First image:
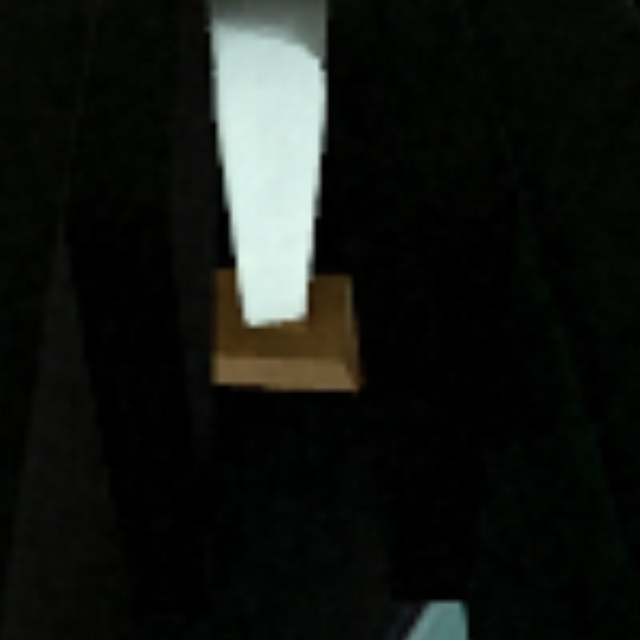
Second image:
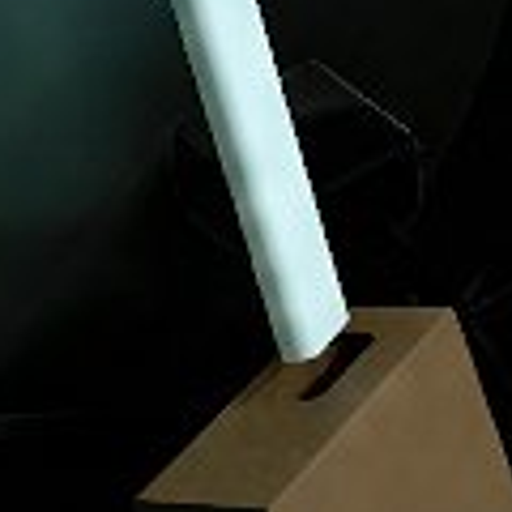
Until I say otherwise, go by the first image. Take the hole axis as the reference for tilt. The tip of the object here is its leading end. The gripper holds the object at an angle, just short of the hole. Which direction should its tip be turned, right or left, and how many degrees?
Right, 7 degrees
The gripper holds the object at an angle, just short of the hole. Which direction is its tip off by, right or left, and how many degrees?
Left, 7 degrees
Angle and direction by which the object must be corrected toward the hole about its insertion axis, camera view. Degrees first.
13° clockwise
